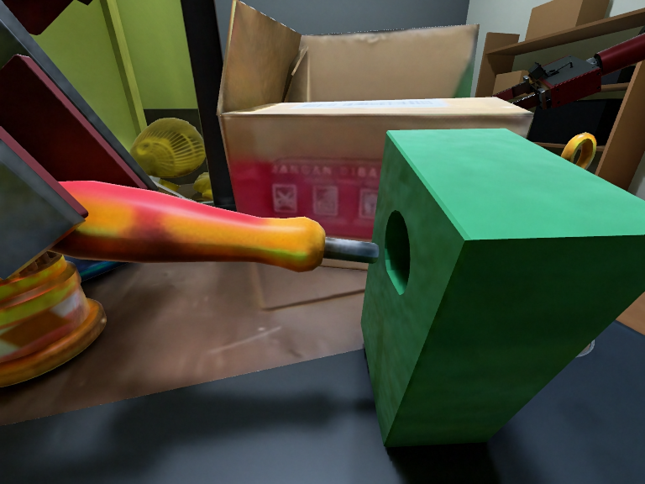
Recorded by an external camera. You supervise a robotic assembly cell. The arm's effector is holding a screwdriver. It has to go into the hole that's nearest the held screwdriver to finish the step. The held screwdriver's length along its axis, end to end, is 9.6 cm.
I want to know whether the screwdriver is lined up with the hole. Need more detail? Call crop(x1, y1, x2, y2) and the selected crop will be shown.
crop(160, 100, 440, 380)
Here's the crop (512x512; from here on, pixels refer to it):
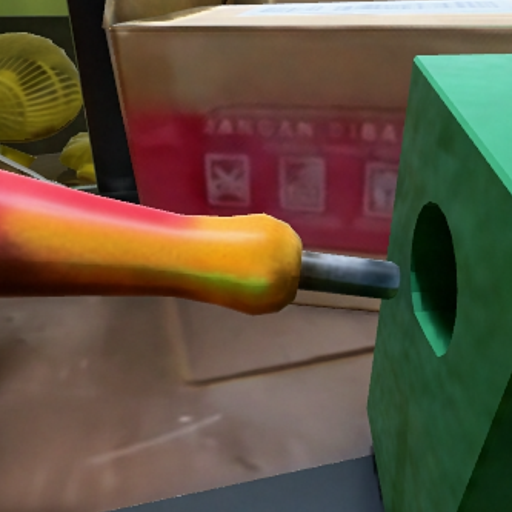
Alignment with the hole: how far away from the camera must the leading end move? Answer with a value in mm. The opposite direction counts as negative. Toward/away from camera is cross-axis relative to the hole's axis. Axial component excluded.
-9.4
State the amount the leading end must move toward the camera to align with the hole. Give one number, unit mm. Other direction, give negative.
+9.4
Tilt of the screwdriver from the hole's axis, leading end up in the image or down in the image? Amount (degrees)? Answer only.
down, 8°
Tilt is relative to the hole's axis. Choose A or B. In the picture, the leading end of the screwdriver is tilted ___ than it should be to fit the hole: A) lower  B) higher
A
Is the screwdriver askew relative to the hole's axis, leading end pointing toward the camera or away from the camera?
away
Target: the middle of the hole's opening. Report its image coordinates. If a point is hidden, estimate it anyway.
(430, 279)
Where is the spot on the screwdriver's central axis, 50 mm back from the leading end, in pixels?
(81, 243)
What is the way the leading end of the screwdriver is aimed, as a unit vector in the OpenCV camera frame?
[0.99, 0.12, 0.10]
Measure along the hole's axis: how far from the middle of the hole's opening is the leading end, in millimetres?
3.1 mm
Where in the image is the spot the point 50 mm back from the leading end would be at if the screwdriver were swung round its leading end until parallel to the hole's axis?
(86, 290)
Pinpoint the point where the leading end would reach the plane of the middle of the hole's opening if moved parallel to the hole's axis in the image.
(413, 280)
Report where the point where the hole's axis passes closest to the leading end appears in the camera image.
(409, 280)
